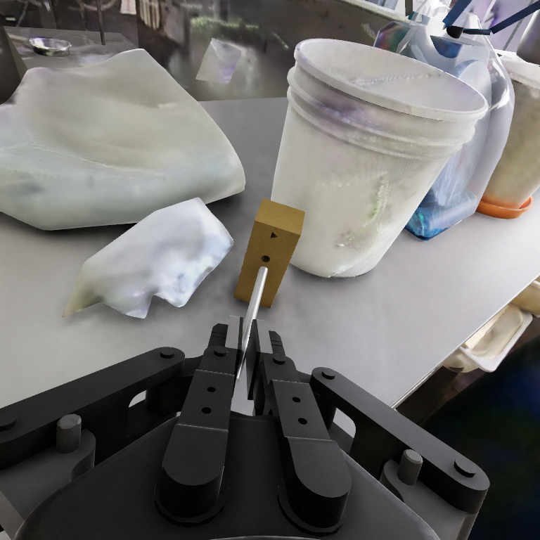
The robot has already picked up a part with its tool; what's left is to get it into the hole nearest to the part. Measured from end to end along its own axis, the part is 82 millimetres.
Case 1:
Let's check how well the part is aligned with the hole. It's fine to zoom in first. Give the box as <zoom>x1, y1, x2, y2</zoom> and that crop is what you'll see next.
<zoom>220, 220, 320, 320</zoom>
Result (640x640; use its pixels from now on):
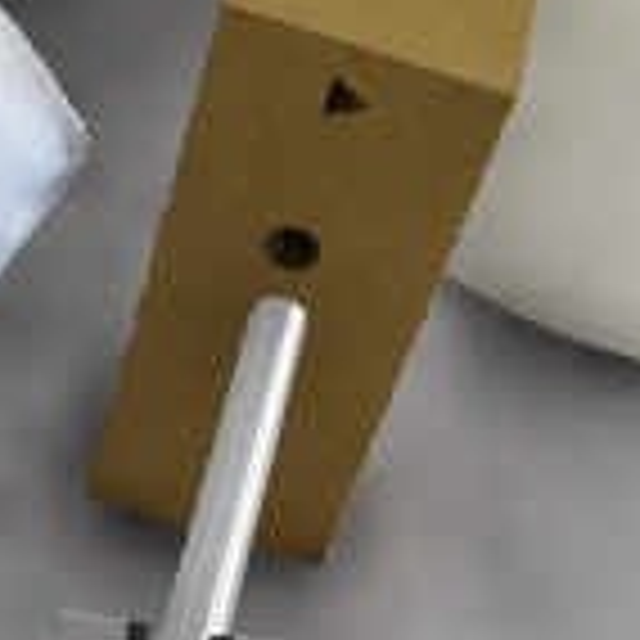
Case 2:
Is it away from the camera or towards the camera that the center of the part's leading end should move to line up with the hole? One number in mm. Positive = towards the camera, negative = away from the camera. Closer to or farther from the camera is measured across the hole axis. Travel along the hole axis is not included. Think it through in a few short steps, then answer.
Leading end at (278, 317), hole at (291, 249)
Gap along the axis ≈ 15.8 mm
Pushed straight in, it lands at (305, 220)
Its miss has a component of 31.1 px towards the camera
Scale that way ≈ 6.81 px/mm
Offset = 31.1 / 6.81 = 4.6 mm
Answer: -4.6
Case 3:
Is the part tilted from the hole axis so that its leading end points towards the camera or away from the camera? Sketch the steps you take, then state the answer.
If it were straight, the part would be seen about 44° from end-on
It's seen about 42° from end-on
Its back end leans 44 - 42 = 2° towards the camera, so its leading end points away from the camera
Answer: Away
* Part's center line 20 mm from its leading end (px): (242, 451)
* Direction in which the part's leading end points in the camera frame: [0.16, -0.65, 0.74]
